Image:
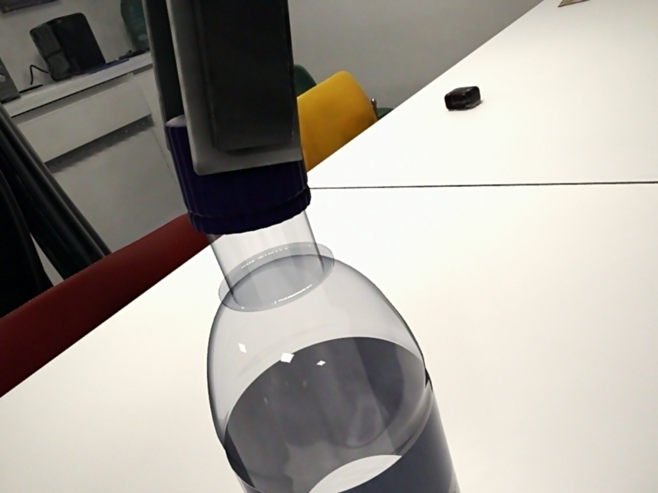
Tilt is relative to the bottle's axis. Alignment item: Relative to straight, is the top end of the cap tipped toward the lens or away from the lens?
The top end is tipped 2° away from the lens.

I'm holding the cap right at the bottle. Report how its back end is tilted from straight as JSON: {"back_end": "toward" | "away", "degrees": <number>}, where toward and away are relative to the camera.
{"back_end": "away", "degrees": 2}

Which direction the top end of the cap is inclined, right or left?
It is inclined to the right.

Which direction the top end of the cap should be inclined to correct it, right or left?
It should be inclined to the left.
